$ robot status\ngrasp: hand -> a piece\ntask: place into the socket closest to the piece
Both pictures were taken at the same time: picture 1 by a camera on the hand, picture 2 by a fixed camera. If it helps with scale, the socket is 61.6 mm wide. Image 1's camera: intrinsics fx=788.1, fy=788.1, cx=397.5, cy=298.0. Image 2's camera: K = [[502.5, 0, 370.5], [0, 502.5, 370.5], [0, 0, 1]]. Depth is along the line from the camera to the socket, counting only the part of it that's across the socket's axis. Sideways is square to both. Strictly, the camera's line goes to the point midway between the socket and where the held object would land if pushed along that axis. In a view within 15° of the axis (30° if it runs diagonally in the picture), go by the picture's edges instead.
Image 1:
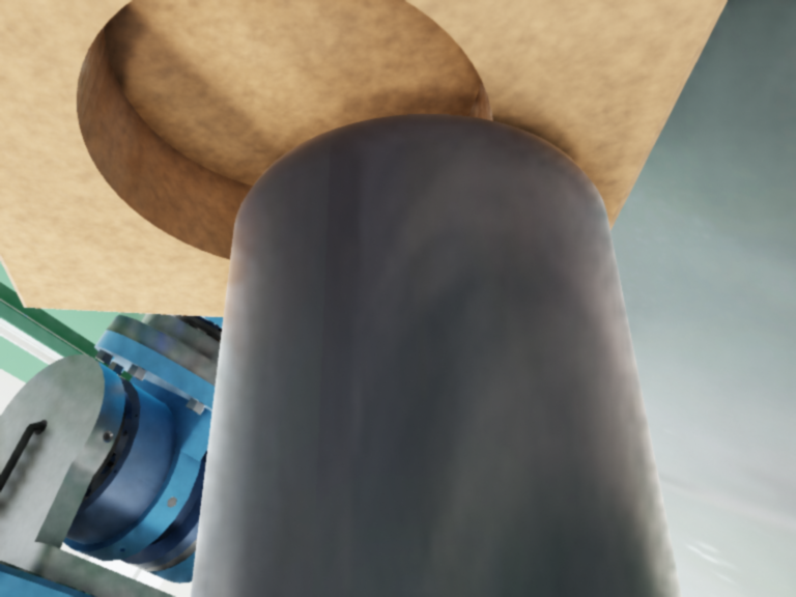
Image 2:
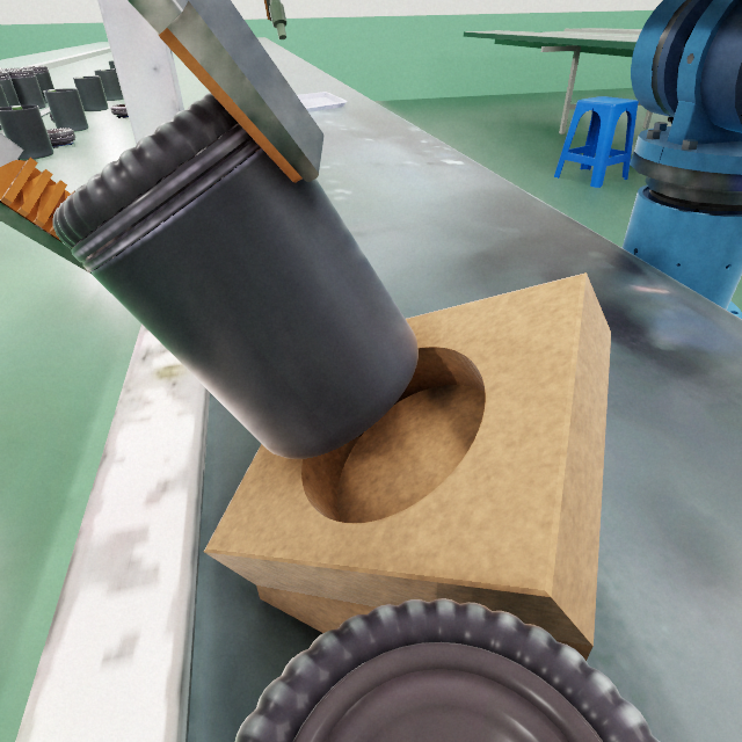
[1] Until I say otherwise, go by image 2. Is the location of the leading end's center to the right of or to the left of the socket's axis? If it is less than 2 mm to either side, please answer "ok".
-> Left
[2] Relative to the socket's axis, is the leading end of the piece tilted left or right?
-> Left
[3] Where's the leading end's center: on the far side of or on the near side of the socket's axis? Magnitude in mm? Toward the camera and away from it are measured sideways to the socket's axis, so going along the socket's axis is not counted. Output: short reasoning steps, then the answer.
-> Image 2: leading end at (342, 391), socket at (386, 425)
Image 1: leading end at (419, 229), socket at (290, 148)
Let g be the gap along the axis, d the offset away from image 2's camera, and s the offset to the right in image 2
s ≈ -3.0 mm
In image 2 it looks 17.8 mm out along the axis: 0.79 g + 0.62 d + 0.01 s = 17.8
In image 1 it looks 22.5 mm across the axis (right is positive): 0.82 d - 0.58 s = 22.5
Solving: g = 2.7 mm, d = 25.3 mm
Answer: 25.3 mm to the far side
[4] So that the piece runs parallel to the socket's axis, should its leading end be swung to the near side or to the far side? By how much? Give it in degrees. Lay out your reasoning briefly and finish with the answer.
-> If it were straight, the piece would be seen about 58° from end-on
It's seen about 62° from end-on
Its back end leans 62 - 58 = 4° to the far side, so its leading end points to the near side
Answer: 4 degrees to the far side
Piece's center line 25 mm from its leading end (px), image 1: (424, 365)
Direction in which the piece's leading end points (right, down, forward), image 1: [-0.02, -0.87, 0.50]
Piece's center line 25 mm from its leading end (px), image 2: (297, 335)
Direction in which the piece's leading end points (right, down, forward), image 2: [0.53, 0.71, 0.47]
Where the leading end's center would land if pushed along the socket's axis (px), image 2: (347, 396)
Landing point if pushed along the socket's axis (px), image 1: (419, 217)
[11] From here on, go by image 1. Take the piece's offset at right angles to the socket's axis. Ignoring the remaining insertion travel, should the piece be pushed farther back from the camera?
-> No.
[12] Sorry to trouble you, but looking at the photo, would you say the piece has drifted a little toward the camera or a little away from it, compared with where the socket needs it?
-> away
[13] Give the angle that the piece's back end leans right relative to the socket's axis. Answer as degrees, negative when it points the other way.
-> 1
